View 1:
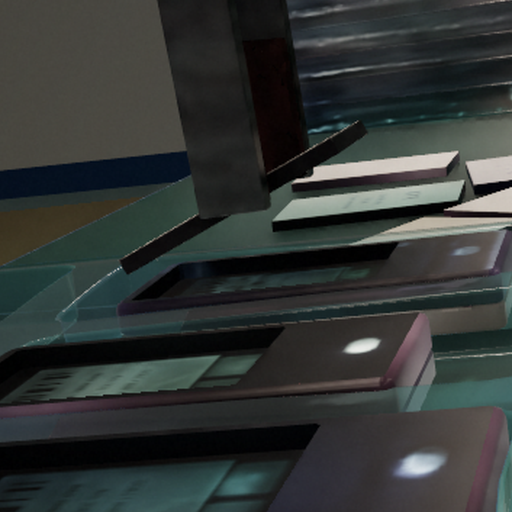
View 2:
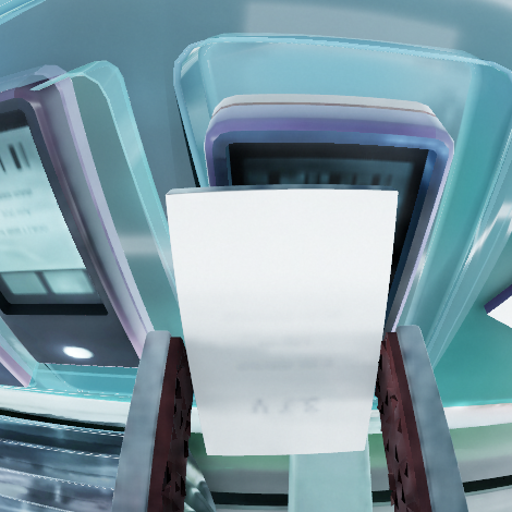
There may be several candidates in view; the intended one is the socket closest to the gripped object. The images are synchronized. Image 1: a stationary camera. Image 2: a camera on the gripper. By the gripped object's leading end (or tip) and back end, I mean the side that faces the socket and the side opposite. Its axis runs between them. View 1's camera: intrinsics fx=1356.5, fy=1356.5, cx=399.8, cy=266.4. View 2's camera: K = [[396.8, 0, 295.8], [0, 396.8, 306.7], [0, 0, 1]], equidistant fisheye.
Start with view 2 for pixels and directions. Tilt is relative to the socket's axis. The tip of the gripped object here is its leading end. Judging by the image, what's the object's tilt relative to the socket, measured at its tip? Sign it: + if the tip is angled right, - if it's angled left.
-3°
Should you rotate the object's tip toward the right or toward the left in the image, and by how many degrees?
Toward the right, 3°
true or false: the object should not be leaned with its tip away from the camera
true
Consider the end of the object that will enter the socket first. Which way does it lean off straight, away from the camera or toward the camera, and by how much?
Away from the camera, 23°
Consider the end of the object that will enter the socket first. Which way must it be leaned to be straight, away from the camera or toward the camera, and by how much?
Toward the camera, 23°
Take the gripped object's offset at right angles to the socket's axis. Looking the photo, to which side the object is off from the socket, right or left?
Left
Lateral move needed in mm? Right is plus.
10.2 mm
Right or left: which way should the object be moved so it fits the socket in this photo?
right
